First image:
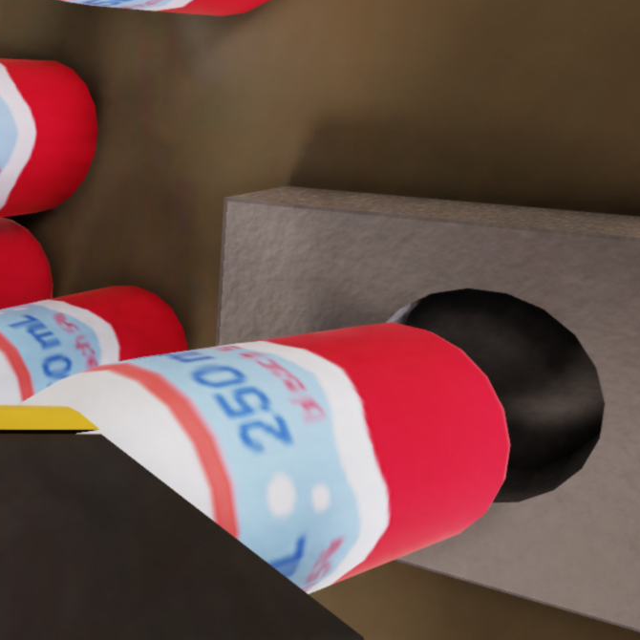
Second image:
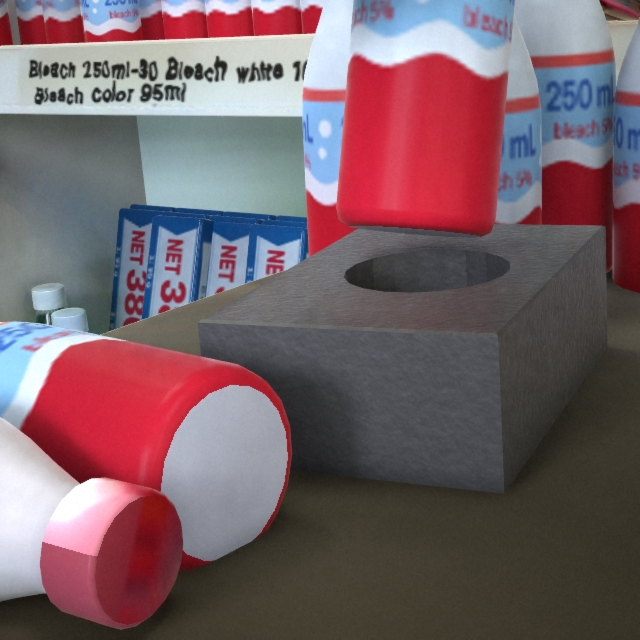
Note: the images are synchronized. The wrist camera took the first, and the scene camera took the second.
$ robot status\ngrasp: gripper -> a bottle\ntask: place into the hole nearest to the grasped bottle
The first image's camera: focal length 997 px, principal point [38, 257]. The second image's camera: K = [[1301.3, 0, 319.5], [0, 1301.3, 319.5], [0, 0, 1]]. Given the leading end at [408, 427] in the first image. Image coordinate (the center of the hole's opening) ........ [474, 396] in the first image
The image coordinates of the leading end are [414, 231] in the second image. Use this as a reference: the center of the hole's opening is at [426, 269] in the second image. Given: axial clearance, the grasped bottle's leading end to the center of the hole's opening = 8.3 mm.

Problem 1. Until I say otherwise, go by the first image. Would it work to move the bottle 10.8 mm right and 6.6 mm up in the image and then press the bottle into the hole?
Not yet. Tilt the bottle's rear end 16° right and 3° down in the image, pivoting on its leading end. Then make that move, and push it straight in.
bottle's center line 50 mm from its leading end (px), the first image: [252, 468]
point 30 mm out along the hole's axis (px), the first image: [436, 435]
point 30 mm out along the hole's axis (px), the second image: [420, 162]
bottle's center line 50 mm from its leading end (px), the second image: [429, 55]
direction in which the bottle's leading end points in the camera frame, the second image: [-0.08, 1.00, 0.03]
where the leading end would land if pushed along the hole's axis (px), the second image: [416, 259]
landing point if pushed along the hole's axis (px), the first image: [419, 417]
